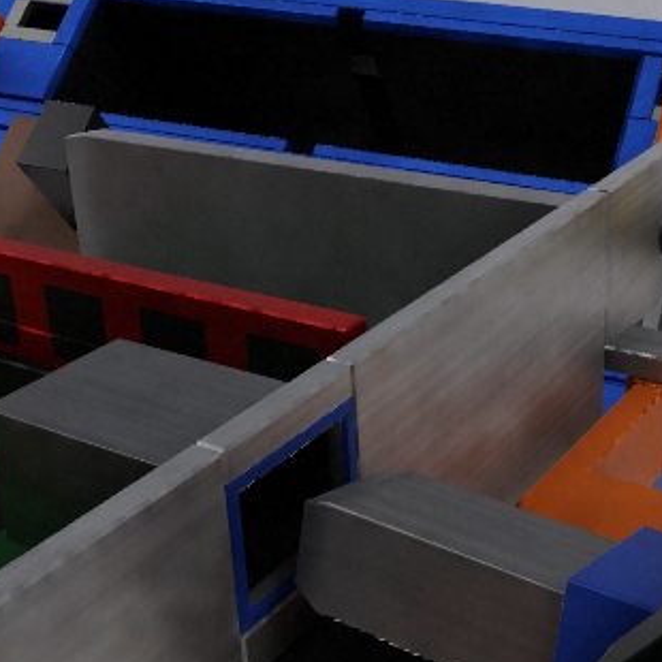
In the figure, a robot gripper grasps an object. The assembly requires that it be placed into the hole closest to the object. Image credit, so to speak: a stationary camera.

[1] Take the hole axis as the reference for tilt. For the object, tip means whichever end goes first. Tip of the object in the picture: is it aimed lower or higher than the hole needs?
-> higher
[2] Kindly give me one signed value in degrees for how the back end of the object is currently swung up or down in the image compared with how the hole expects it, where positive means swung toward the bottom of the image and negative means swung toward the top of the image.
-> +2°
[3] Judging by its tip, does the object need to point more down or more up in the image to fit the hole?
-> down
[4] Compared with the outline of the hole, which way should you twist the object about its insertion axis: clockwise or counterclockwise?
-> Twist it counterclockwise.
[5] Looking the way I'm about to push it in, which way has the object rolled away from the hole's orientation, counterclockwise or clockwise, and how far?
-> Clockwise, 14°.
